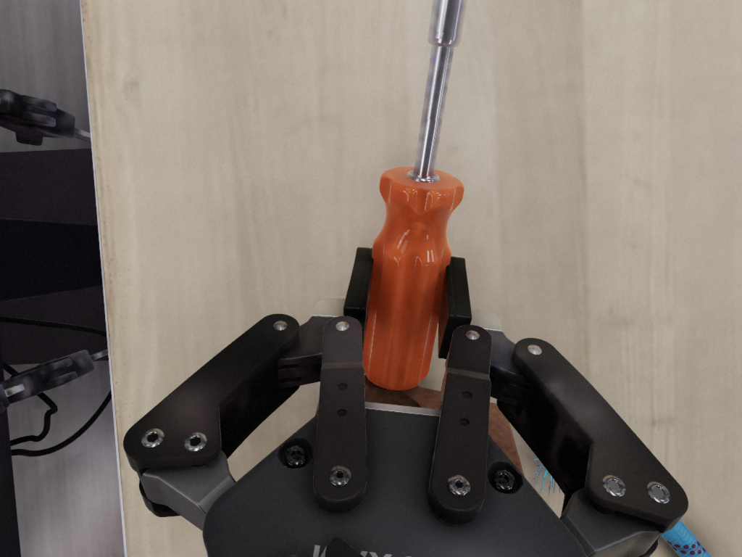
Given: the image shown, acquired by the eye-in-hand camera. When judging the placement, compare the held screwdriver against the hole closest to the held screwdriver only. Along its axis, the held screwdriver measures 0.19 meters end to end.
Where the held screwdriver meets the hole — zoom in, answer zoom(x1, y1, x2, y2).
zoom(150, 120, 560, 530)
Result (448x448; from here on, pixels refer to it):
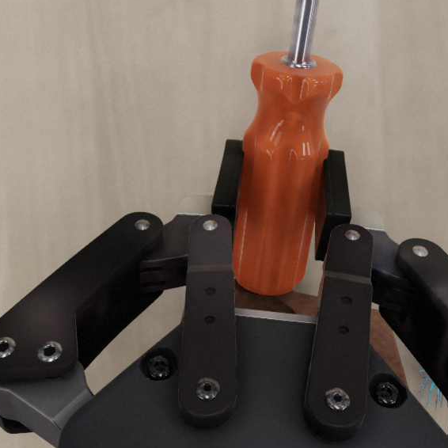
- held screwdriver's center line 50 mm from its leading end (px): (282, 162)

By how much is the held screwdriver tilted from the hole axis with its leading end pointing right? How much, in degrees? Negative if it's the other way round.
+5.7

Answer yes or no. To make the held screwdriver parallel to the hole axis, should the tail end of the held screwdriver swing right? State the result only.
yes
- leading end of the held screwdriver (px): (265, 277)
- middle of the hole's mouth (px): (260, 323)
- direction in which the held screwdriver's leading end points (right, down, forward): [-0.10, 0.88, 0.46]

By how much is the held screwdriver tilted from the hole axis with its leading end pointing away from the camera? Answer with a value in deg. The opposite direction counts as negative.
+4.5
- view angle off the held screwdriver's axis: 52.3°
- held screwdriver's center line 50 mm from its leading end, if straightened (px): (298, 161)
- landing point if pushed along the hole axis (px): (262, 285)

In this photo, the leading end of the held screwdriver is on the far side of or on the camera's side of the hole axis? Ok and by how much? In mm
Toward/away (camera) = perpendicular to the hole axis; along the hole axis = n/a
far side, 23.2 mm
